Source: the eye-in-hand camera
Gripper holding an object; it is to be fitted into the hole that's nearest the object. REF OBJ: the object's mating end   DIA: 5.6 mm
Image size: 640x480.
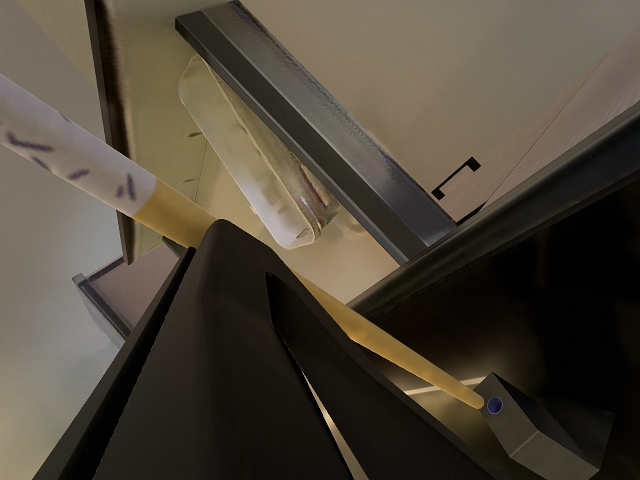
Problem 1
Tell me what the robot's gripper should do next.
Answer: Tilt the object's rear end 20° away from the camera, pivoting on its leading end. Move the object 3 mm up in the image and 4 mm toward the camera. Then push it straight in.
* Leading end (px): (478, 402)
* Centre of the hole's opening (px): (494, 405)
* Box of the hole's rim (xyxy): [487, 397, 501, 413]
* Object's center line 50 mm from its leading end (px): (420, 366)

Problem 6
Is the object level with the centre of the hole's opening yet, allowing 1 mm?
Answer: No
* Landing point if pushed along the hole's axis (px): (485, 406)
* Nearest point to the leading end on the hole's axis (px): (487, 400)
